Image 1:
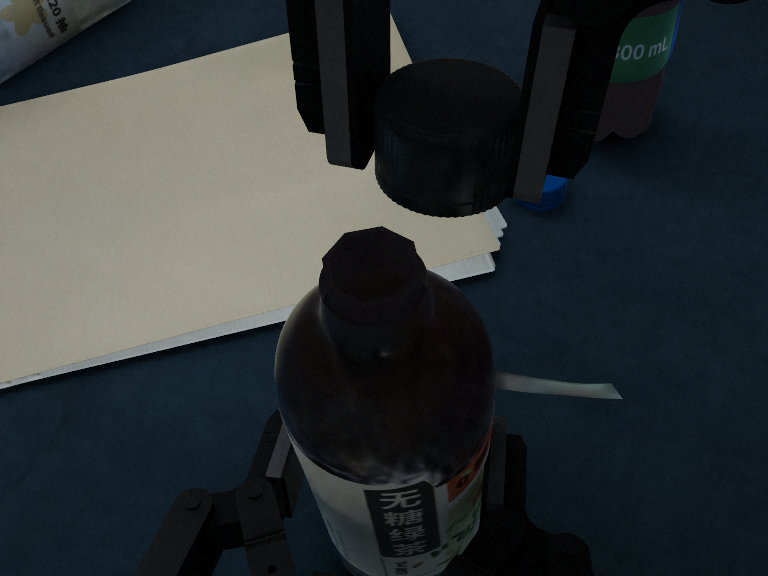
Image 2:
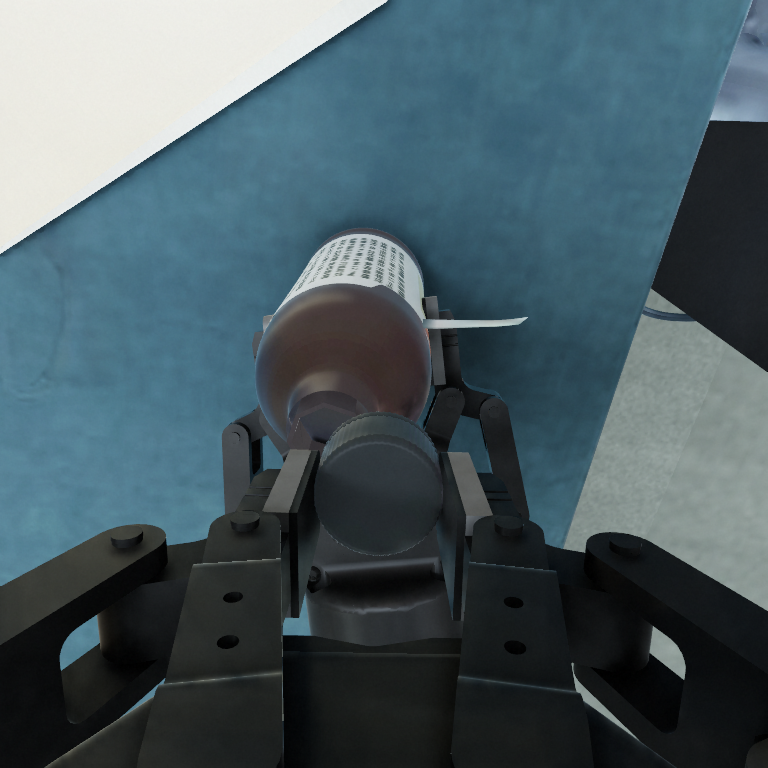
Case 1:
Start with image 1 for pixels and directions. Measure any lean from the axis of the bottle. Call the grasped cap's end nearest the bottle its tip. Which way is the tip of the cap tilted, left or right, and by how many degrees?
Left, 3 degrees
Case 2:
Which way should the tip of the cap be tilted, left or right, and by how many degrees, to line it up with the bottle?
Right, 3 degrees
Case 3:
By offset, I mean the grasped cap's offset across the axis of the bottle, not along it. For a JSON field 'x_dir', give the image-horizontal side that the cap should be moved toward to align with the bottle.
left
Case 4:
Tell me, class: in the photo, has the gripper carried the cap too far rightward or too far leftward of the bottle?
It has carried it too far rightward.
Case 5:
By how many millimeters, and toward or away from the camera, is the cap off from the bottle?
2 mm away from the camera.
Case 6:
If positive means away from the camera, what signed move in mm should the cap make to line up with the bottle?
-2 mm
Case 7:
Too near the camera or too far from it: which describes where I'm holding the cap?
Too far from it.
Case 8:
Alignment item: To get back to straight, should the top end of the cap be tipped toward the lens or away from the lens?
The top end should be tipped 9° toward the lens.
